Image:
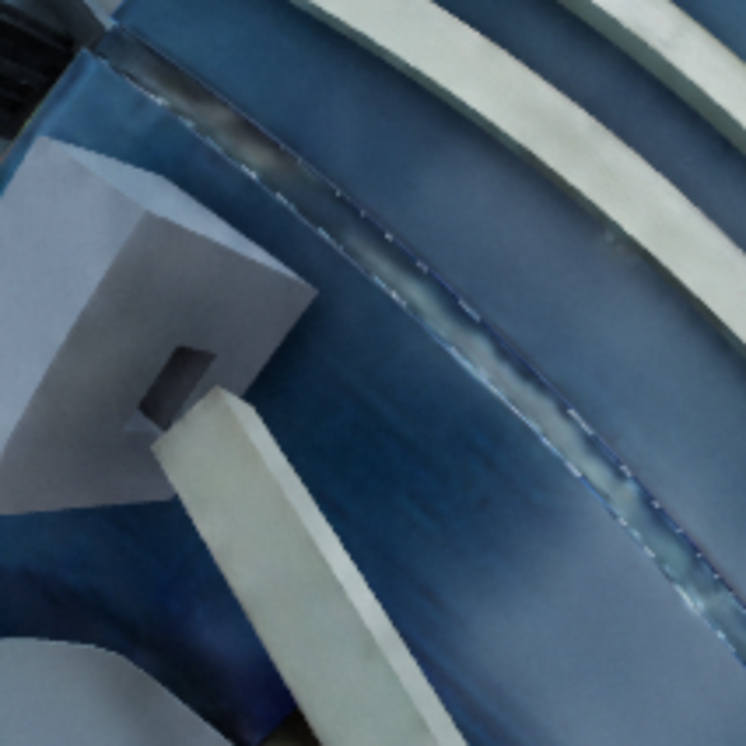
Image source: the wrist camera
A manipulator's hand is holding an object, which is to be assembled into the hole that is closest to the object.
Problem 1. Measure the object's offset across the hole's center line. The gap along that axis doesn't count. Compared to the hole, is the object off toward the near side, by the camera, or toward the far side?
Toward the near side, 5.2 mm.

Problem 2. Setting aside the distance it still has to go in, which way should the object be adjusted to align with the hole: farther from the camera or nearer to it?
Farther

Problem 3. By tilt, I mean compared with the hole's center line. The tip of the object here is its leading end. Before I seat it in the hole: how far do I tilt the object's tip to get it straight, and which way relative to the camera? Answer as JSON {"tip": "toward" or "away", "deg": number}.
{"tip": "toward", "deg": 14}

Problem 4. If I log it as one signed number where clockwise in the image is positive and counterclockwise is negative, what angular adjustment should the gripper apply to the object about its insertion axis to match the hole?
-7°

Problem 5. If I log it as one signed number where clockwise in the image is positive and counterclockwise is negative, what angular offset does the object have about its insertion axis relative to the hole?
7°

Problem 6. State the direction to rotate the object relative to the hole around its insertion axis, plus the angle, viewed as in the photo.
counterclockwise, 7°

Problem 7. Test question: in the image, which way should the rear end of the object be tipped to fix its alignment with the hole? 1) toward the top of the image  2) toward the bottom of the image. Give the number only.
1

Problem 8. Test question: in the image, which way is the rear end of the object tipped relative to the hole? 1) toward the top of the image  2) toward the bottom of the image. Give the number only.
2
